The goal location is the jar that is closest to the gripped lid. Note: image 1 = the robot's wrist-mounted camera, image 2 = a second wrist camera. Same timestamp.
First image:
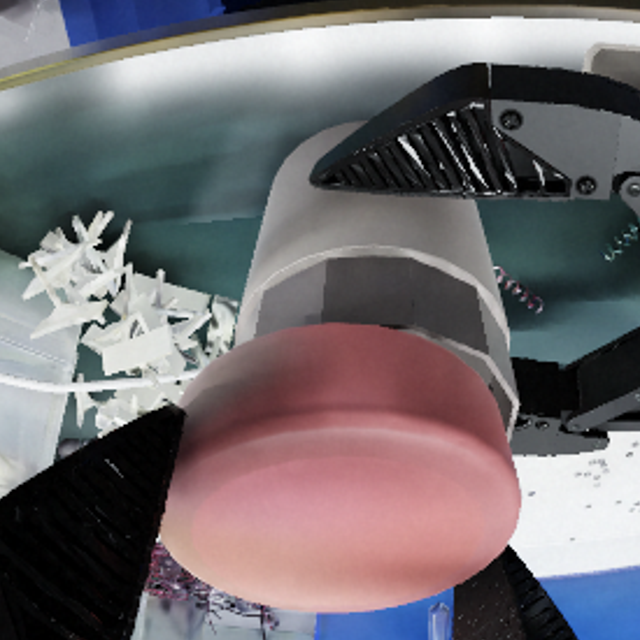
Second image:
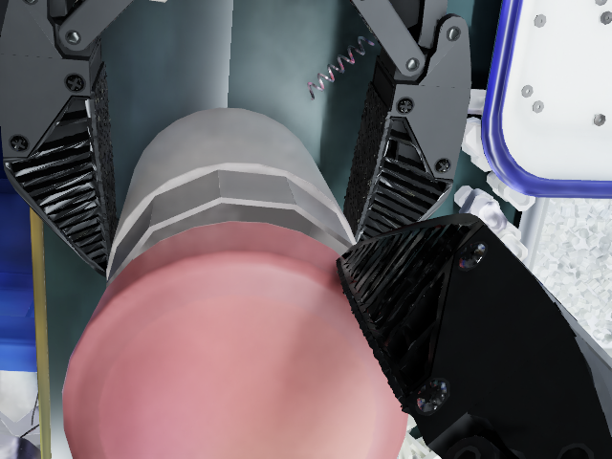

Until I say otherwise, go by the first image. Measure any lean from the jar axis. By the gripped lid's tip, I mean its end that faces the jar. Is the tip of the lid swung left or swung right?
It's swung left.
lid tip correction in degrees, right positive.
4
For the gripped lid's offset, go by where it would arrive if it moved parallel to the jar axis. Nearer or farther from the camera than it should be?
farther
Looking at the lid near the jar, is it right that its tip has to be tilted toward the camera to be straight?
Yes
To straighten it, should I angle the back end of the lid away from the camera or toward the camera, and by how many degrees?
Away from the camera, 4 degrees
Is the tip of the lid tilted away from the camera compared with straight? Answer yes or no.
yes
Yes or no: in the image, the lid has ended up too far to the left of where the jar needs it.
Yes
